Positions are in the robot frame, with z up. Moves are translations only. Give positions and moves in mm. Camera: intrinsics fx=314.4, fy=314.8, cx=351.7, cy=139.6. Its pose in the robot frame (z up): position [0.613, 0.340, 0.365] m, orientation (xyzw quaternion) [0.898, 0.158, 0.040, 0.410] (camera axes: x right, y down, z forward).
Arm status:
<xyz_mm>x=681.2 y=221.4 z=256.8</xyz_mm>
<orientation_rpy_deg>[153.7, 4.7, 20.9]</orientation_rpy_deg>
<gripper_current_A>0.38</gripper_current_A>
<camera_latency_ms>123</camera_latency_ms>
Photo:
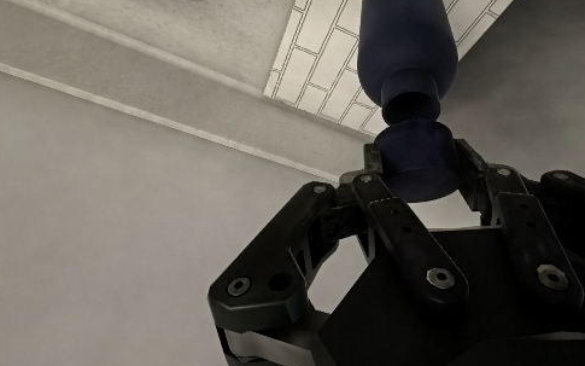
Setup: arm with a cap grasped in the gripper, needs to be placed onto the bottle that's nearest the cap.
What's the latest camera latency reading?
123 ms
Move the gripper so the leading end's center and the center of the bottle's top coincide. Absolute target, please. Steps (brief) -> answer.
Now at x=681.2 y=221.4 z=256.8
Move by x=4.9 y=-6.6 z=-31.7
x: 681.2 + 4.9 = 686.1
y: 221.4 - 6.6 = 214.8
z: 256.8 - 31.7 = 225.1
So: x=686.1 y=214.8 z=225.1
